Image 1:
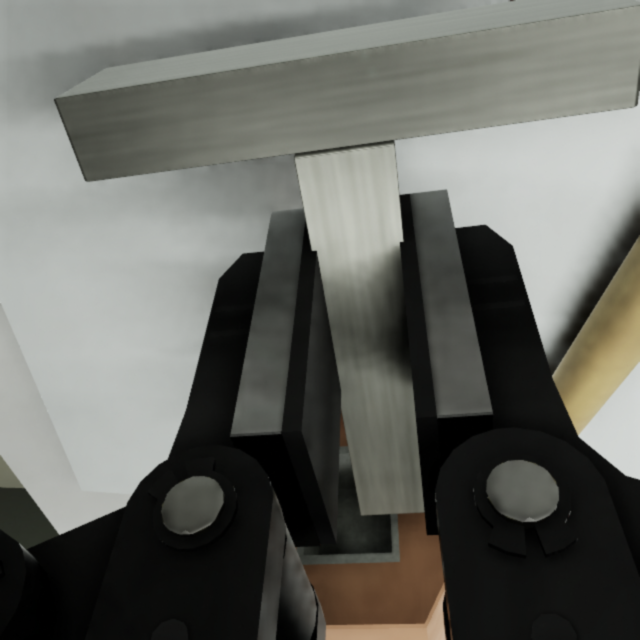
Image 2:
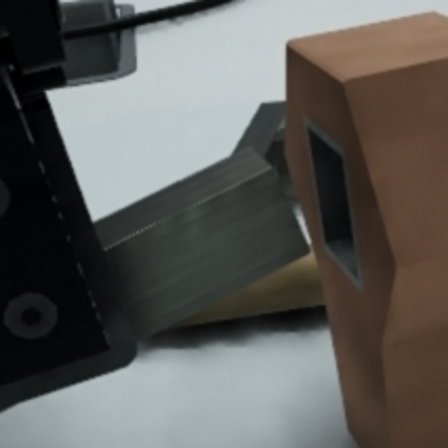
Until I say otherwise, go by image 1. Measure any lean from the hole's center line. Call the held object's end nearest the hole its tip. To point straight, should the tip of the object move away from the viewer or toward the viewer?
away

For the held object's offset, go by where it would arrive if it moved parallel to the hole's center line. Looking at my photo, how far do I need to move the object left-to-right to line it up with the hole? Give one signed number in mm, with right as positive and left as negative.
-8.5 mm
